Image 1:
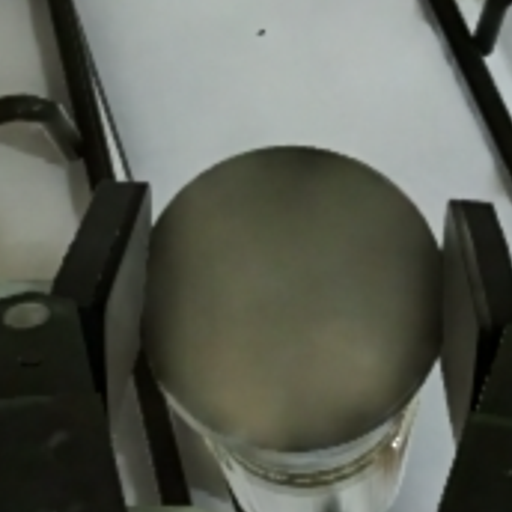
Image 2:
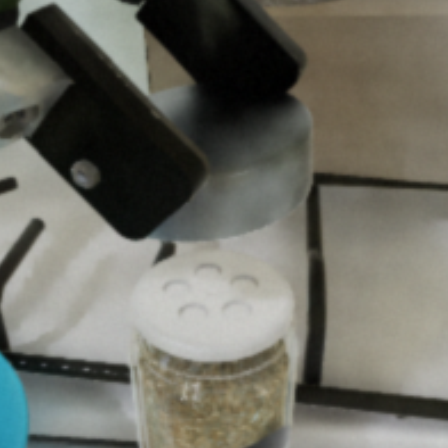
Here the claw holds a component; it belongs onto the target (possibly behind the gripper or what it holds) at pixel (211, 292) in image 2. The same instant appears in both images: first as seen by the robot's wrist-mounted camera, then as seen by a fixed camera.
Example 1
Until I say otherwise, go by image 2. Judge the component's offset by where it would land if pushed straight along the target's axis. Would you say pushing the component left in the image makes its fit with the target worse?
Yes
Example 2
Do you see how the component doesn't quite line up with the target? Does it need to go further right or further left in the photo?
It needs to go further right.
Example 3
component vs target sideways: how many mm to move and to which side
1.1 mm, right
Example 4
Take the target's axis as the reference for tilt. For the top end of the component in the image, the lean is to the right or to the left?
left
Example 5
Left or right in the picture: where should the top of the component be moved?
Right
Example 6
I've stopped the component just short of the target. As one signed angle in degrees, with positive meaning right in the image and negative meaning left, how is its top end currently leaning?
-5°
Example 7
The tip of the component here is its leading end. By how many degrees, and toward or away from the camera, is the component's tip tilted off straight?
3 degrees, away from the camera.
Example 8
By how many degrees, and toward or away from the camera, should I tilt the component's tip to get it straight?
3 degrees, toward the camera.
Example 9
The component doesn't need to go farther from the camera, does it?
No, it doesn't.
